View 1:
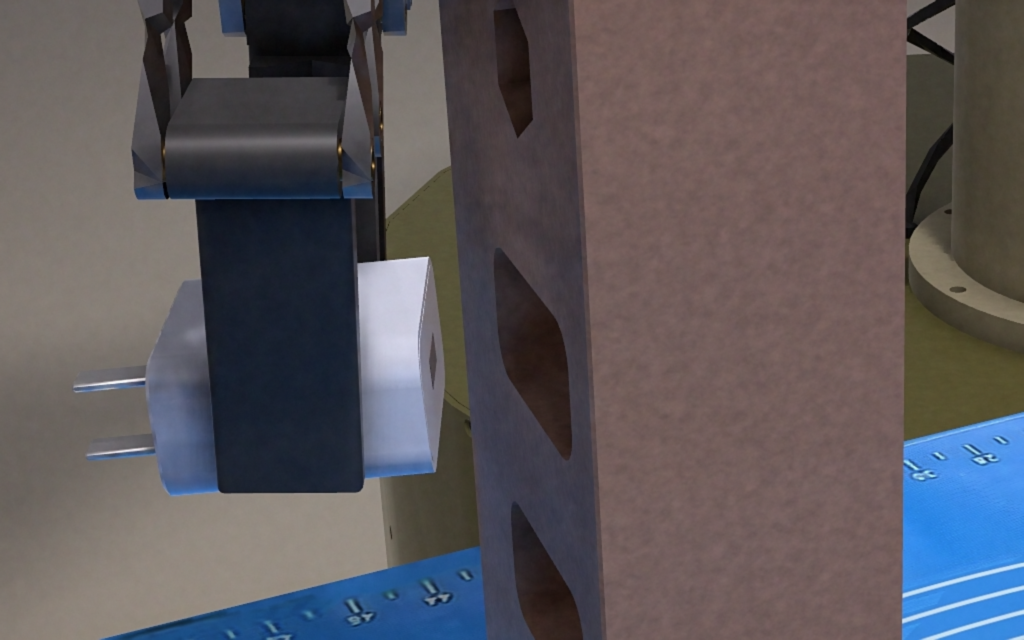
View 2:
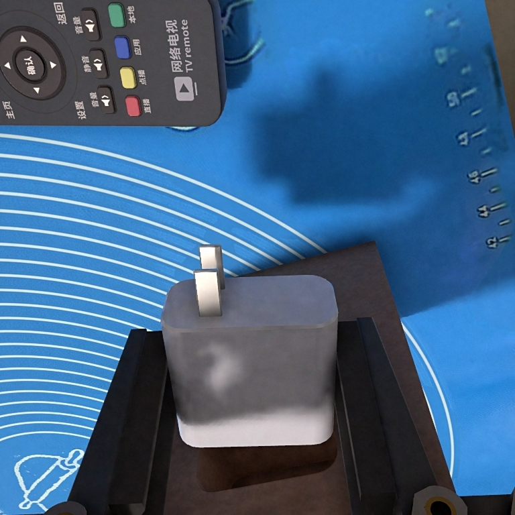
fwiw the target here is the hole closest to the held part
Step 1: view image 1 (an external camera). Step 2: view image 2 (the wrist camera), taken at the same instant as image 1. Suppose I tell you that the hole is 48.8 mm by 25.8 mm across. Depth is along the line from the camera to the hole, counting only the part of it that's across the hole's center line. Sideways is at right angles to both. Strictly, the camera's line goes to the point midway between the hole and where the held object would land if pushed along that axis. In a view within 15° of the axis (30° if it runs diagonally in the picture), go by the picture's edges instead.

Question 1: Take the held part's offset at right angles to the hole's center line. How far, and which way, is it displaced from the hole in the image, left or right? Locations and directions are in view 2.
2.4 mm right
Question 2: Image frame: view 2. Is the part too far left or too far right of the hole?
right
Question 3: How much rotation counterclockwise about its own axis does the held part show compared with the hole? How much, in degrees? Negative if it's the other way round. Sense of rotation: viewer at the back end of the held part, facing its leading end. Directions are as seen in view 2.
0.7
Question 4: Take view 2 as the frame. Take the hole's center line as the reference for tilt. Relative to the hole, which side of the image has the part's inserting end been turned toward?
Left
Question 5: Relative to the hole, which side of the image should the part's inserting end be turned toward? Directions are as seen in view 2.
Right
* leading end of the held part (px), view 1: [433, 360]
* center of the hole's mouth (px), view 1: [530, 349]
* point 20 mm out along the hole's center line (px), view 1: [418, 368]
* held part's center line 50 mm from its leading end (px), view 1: [148, 386]
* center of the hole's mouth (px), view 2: [265, 448]
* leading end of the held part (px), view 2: [256, 414]
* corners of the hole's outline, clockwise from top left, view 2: [201, 431], [331, 404], [339, 468], [193, 496]
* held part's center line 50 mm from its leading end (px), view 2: [248, 285]
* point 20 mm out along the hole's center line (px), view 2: [245, 410]
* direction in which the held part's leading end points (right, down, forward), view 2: [0.05, 0.86, 0.52]
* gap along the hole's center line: 0.0168 m
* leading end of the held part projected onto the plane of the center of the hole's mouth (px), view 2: [272, 446]
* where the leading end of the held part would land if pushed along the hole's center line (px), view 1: [527, 345]
